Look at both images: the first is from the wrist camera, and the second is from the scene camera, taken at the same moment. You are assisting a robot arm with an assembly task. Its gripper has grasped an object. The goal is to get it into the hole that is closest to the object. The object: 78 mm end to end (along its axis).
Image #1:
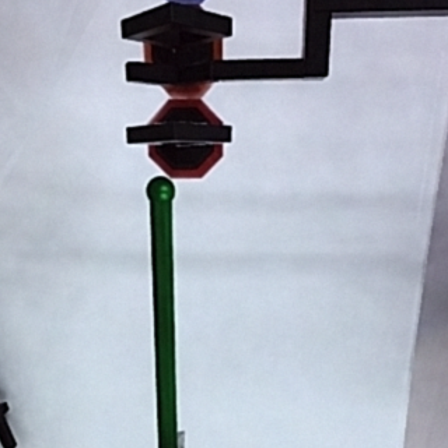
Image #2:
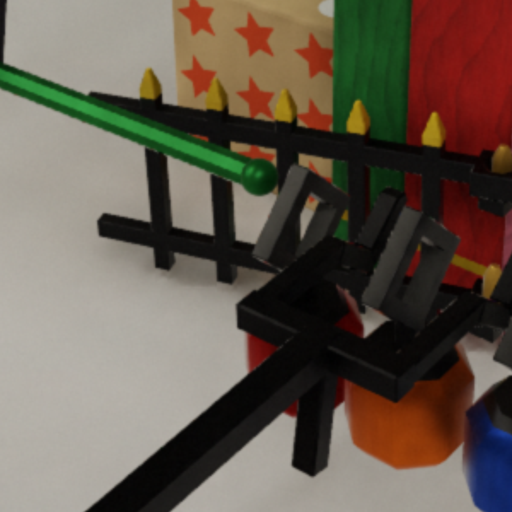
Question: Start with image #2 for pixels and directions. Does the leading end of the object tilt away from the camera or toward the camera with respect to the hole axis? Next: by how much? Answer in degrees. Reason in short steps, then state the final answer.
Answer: Leading end at (274, 183)
50 mm back along its center line: (22, 84)
If it were straight, that would be at (21, 83)
The difference has a component of 1.5 px away from the camera
At about 4.07 px/mm, that's 1.5 / 4.07 = 0.4 mm
Its tail end leans asin(0.4 / 50) = 0° that way
=> 0 degrees
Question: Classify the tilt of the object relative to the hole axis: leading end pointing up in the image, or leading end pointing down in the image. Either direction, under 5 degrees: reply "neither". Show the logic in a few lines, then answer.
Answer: Leading end at (274, 183)
50 mm back along its center line: (22, 84)
If it were straight, that would be at (21, 83)
The difference has a component of 0.0 px up in the image
At about 6.25 px/mm, that's 0.0 / 6.25 = 0.0 mm
Its tail end leans asin(0.0 / 50) = 0° that way
=> neither
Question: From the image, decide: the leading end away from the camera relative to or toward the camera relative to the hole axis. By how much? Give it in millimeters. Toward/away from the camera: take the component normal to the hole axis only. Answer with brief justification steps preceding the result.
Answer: Image #2: leading end at (274, 183), hole at (401, 266)
Image #1: leading end at (160, 175), hole at (176, 37)
Let g be the gap along the axis, d the offset away from image #2's camera, and s the offset downward in image #2
s ≈ -4.0 mm
In image #2 it looks 20.2 mm out along the axis: 0.9 g - 0.43 d = 20.2
In image #1 it looks -3.5 mm across the axis (right is positive): -0.71 d + 0.7 s = -3.5
Solving: g = 22.9 mm, d = 1.0 mm
=> Away, 1.0 mm
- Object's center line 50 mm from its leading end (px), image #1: (167, 425)
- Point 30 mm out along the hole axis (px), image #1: (180, 214)
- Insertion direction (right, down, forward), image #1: [-0.01, -0.96, -0.28]
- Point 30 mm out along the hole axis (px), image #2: (219, 191)
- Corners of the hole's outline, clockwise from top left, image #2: (402, 228), (427, 243), (401, 302), (375, 289)
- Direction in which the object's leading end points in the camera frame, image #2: [0.70, 0.30, -0.65]
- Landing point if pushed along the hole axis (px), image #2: (416, 238)
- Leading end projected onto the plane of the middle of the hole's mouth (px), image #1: (155, 34)
